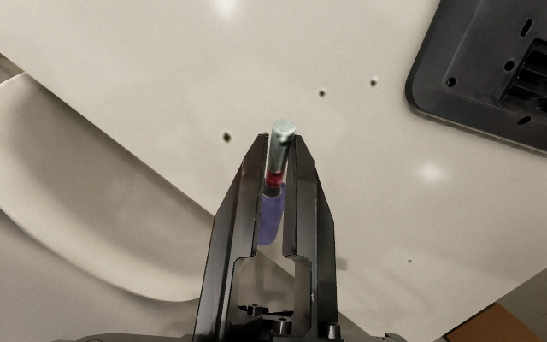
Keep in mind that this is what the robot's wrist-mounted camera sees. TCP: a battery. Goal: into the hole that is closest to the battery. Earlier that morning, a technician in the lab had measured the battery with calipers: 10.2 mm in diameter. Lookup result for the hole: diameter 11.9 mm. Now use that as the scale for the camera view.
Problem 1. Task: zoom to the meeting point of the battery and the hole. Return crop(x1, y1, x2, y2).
crop(230, 140, 330, 240)
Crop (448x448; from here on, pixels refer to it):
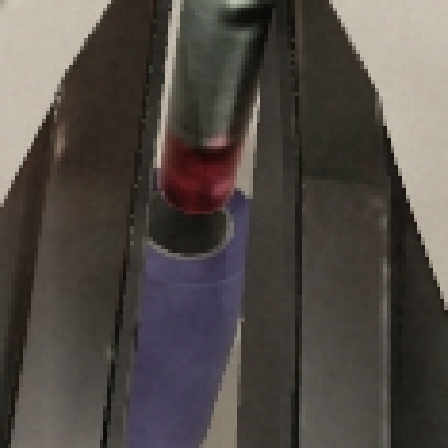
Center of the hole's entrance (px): (184, 221)
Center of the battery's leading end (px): (194, 189)
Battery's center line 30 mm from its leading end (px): (224, 35)
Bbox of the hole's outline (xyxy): [141, 190, 227, 255]
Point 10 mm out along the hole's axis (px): (195, 169)
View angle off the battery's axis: 35°
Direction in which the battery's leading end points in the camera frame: [-0.11, 0.60, 0.79]

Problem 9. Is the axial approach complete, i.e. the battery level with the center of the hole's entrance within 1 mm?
No
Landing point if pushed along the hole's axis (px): (189, 213)

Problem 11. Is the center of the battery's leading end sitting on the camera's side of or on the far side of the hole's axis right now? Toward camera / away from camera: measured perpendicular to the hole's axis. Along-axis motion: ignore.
Far side

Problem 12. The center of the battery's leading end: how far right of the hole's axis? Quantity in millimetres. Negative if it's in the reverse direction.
0

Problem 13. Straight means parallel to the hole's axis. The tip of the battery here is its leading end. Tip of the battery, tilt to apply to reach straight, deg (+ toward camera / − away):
11°

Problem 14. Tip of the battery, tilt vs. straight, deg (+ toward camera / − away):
-11°
